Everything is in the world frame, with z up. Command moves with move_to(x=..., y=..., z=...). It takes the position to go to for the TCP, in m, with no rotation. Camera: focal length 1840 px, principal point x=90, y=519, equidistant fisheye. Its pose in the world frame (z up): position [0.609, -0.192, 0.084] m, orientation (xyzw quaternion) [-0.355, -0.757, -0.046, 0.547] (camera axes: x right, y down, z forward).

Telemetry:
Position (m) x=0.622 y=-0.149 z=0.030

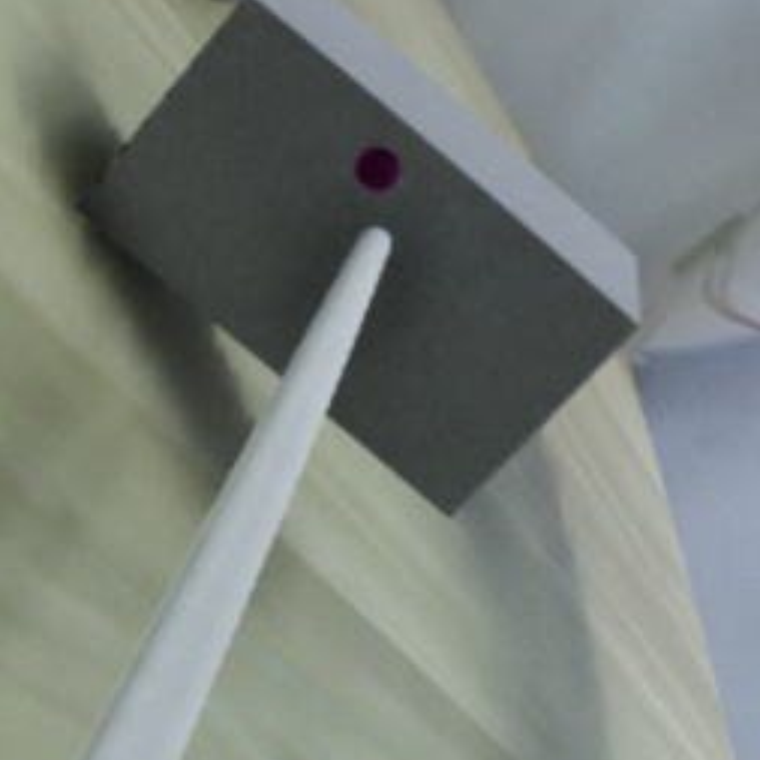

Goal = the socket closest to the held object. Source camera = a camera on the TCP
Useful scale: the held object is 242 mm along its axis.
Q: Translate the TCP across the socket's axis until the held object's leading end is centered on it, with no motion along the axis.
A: move_to(x=0.620, y=-0.156, z=0.033)
